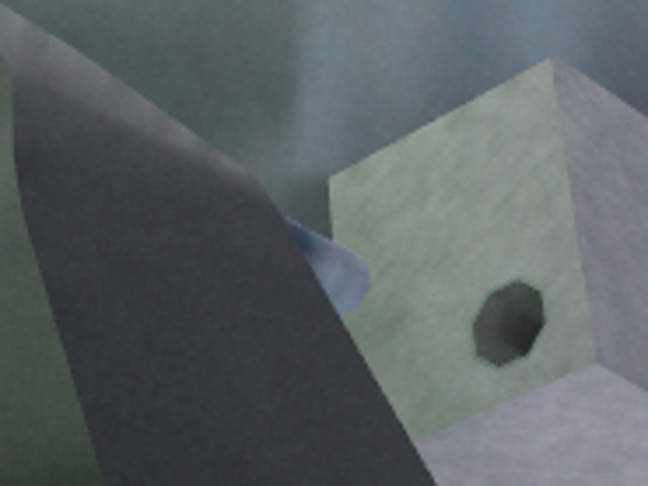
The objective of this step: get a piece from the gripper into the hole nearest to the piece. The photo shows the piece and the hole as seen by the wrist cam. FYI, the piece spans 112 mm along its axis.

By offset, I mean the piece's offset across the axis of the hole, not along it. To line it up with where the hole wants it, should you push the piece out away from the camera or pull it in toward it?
Pull in
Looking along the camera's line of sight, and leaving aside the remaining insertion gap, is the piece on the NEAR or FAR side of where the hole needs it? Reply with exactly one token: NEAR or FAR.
FAR
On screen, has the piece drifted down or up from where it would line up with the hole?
Down
